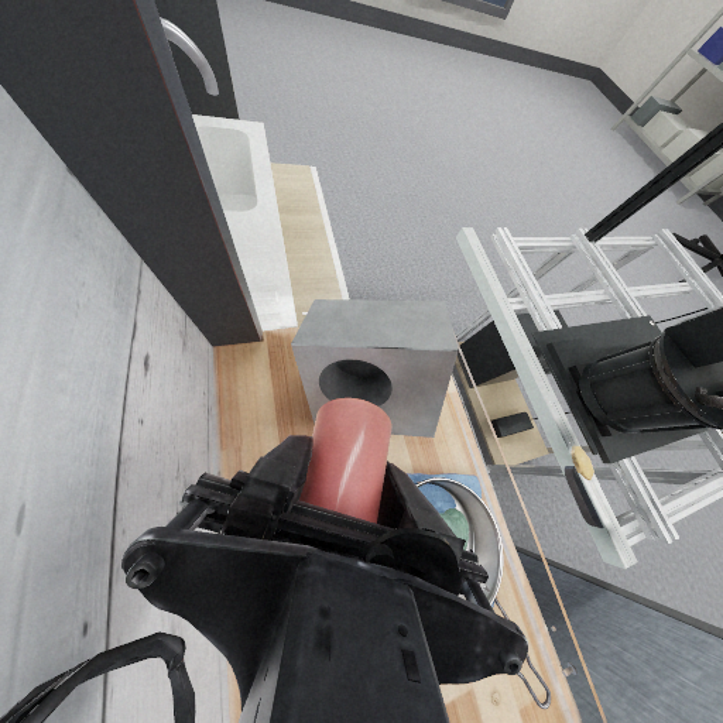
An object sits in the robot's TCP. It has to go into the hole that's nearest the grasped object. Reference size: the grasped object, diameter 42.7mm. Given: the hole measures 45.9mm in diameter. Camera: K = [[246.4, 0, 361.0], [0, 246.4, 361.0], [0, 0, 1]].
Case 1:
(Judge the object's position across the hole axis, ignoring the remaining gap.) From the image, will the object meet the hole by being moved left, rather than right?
Yes

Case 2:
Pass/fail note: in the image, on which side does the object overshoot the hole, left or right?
Right

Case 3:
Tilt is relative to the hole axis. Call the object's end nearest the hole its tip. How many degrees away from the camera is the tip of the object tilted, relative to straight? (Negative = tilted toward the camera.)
4°

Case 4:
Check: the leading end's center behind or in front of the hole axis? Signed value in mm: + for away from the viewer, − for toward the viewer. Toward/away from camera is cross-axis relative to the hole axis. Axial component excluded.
5

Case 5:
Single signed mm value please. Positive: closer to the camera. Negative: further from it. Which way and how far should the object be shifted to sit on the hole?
5

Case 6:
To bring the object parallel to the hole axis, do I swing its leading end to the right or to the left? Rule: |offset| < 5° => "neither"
neither
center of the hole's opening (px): [355, 387]
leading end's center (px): [353, 424]
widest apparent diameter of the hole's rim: 74 px
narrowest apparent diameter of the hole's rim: 50 px
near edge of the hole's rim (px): [359, 360]
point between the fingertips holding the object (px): [342, 470]
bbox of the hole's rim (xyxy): [319, 359, 392, 410]
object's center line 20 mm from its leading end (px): [347, 456]
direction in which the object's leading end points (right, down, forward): [0.13, -0.61, 0.78]
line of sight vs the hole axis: 48°
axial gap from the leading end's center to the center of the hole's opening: 23 mm
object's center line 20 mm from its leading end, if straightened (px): [348, 457]
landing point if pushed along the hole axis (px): [358, 392]
